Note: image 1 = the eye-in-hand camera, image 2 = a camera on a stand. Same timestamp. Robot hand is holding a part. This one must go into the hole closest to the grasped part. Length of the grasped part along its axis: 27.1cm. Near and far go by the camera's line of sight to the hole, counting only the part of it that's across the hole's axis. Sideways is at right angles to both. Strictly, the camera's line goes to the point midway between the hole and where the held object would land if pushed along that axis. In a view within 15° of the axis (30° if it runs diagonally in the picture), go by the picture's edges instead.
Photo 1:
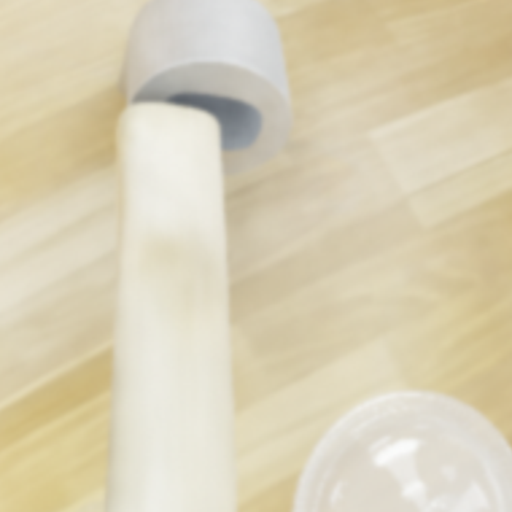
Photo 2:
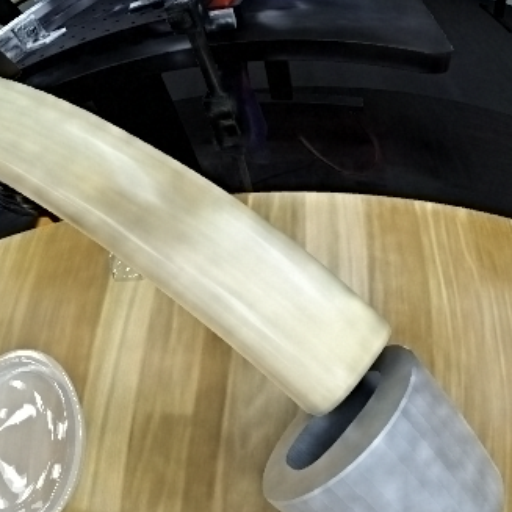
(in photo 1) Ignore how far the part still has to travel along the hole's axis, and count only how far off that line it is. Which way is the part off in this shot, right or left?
It's off to the left.
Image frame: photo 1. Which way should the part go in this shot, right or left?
It should go right.
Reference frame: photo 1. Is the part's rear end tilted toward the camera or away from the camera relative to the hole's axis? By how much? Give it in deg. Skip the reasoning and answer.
Away, 3.5°
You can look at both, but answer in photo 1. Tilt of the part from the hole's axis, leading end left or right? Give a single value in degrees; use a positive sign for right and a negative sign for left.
-0.6
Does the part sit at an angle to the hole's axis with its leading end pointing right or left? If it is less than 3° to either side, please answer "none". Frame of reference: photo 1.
none
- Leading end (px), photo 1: (167, 126)
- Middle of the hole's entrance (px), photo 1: (210, 122)
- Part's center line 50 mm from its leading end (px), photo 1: (170, 268)
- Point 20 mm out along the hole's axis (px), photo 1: (212, 171)
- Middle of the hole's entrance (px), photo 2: (331, 417)
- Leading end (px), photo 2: (352, 372)
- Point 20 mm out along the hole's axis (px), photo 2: (264, 354)
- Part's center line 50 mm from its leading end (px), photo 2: (180, 231)
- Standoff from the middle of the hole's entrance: 2 mm
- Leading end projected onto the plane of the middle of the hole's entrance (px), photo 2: (359, 379)
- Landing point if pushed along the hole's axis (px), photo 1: (167, 121)
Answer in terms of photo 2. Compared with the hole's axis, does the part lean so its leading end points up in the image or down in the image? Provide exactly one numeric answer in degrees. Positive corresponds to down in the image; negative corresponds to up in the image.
-2.1
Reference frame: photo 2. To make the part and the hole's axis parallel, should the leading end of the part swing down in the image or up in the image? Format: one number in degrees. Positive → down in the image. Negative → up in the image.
2.1
